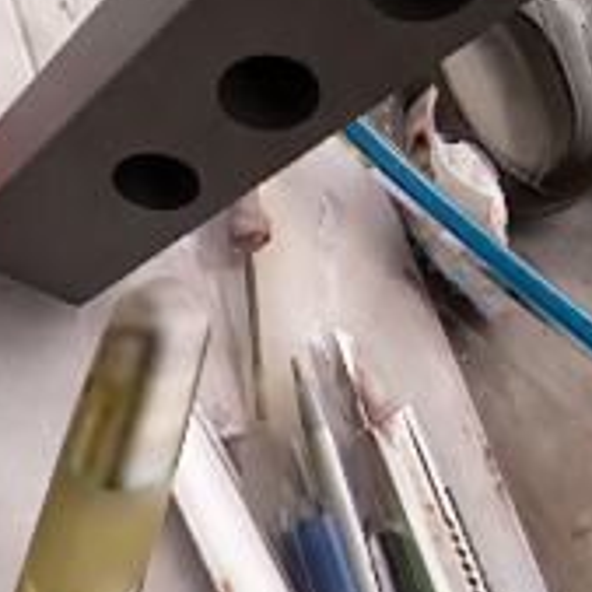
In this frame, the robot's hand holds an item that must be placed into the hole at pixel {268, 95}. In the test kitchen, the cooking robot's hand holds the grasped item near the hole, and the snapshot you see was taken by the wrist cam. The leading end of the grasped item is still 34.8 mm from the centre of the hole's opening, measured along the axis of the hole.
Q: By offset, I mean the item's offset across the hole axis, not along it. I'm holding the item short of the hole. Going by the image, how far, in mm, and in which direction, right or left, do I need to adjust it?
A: 11.4 mm, right
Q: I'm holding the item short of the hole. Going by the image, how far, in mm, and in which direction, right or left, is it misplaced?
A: 11.4 mm, left
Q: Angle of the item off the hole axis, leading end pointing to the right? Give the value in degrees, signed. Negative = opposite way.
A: +9
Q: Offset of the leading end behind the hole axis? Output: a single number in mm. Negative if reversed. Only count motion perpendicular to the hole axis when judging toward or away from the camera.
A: +2.8
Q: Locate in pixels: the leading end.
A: (171, 287)
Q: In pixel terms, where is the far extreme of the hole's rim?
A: (263, 131)
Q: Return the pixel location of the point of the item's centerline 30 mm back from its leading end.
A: (109, 492)
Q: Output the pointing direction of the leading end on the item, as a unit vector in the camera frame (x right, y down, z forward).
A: [0.22, -0.87, 0.44]
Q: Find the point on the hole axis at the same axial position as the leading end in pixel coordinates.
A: (256, 285)
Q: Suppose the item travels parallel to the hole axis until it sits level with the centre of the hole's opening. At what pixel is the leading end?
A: (194, 100)
